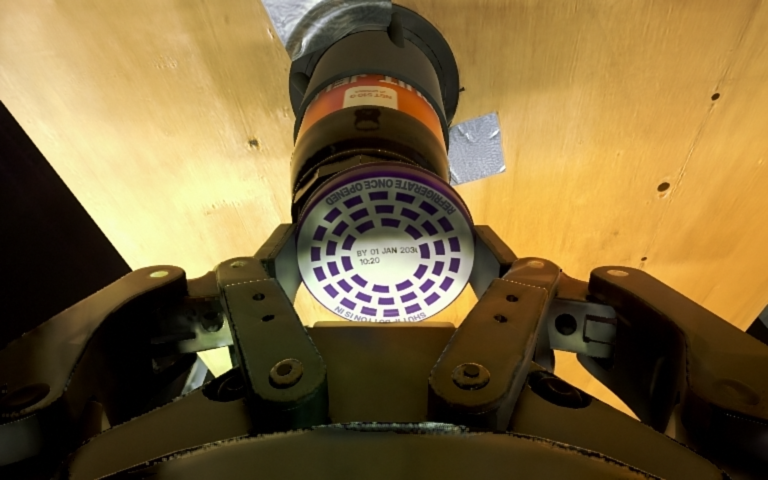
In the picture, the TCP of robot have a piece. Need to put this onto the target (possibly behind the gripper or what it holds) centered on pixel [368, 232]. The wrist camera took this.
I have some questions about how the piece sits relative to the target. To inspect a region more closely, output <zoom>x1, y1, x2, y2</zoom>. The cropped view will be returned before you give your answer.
<zoom>220, 20, 560, 360</zoom>
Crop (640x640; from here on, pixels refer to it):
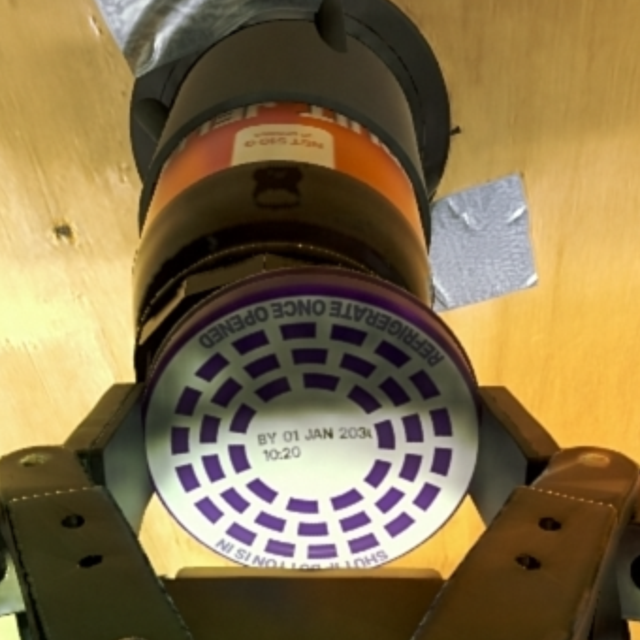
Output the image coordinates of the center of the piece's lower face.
[311, 425]
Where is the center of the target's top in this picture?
[279, 399]
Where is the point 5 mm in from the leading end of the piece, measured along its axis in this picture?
[311, 439]
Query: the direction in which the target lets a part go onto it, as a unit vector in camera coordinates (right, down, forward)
[-0.01, -0.67, 0.75]
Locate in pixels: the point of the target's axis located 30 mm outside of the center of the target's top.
[276, 511]
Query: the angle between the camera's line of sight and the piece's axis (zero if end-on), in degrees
32°
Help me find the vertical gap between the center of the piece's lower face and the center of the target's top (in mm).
7.0 mm
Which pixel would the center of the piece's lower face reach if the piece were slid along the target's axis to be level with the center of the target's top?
[311, 402]
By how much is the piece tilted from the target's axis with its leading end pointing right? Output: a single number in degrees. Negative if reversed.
+1
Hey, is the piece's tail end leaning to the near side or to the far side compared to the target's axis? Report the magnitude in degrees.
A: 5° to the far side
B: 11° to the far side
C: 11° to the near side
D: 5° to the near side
C
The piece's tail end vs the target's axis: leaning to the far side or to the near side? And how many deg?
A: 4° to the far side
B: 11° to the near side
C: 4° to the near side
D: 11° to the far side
B
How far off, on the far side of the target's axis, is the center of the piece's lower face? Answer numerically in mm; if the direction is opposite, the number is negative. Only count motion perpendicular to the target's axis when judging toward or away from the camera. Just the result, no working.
+0.6
